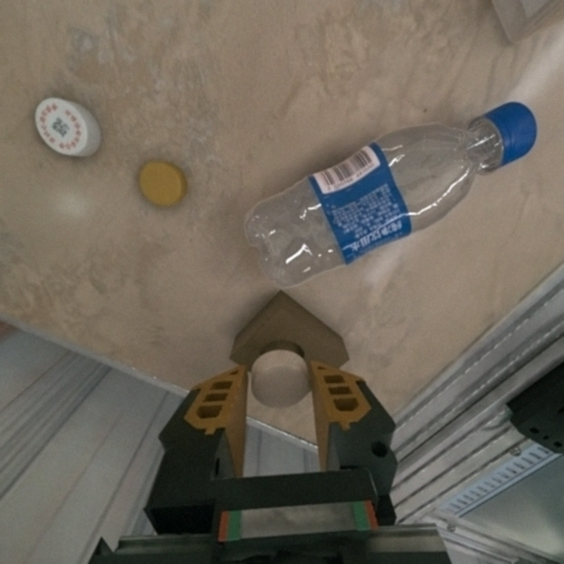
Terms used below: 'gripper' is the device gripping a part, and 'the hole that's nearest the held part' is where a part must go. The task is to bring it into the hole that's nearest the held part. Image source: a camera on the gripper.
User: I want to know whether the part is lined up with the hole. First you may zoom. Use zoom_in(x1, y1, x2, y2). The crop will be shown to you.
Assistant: zoom_in(190, 270, 350, 430)
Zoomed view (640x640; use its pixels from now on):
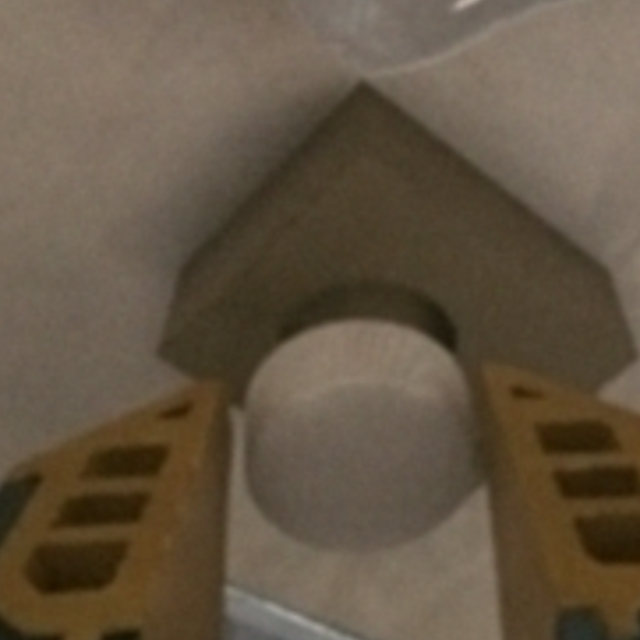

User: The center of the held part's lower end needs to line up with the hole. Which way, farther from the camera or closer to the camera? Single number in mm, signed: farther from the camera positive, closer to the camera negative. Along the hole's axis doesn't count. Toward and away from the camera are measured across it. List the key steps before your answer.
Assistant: Leading end at (357, 408), hole at (367, 356)
Gap along the axis ≈ 31.4 mm
Pushed straight in, it lands at (359, 289)
Its miss has a component of 66.4 px closer to the camera
Scale that way ≈ 4.17 px/mm
Offset = 66.4 / 4.17 = 15.9 mm
Answer: 15.9
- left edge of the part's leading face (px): (245, 412)
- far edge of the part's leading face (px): (356, 490)
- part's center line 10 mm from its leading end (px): (360, 455)
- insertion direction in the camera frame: [0.00, -0.40, 0.91]
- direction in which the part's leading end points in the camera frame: [-0.06, -0.41, 0.91]
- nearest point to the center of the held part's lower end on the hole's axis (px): (366, 481)
